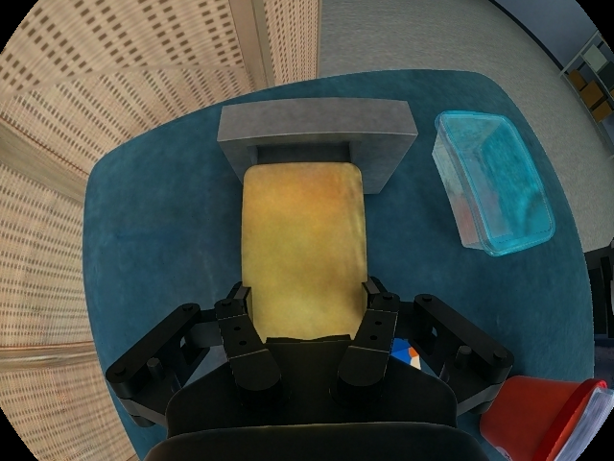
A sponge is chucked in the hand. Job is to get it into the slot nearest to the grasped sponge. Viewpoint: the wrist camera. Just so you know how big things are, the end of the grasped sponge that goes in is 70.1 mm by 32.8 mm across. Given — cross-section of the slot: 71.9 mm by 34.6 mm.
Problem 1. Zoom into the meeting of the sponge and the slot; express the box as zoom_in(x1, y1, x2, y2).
zoom_in(120, 30, 460, 370)
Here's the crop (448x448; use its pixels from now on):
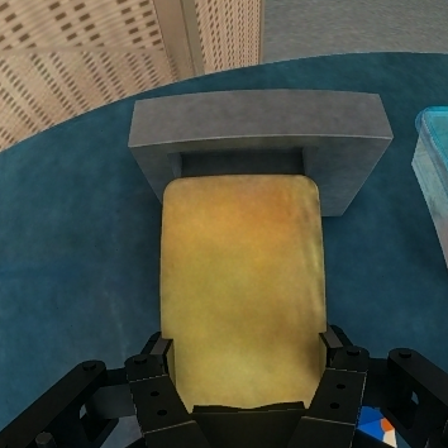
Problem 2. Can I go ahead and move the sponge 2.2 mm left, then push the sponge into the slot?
Not yet. That move goes the wrong way. Tilt the sponge's tail end 5° closer to the camera, pivoting on its leading end. Move the sponge 2.2 mm right. Then guide it straight in.
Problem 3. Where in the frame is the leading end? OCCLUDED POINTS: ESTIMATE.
(239, 187)
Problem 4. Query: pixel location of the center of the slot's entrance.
(242, 166)
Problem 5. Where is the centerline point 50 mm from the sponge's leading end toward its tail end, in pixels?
(243, 289)
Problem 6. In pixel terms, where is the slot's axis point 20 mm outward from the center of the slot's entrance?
(244, 202)
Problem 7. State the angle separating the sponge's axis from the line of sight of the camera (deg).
67°
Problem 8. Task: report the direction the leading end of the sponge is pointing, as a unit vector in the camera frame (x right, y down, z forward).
[-0.04, -0.99, 0.15]
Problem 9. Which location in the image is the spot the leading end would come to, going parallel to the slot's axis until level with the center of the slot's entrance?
(238, 167)
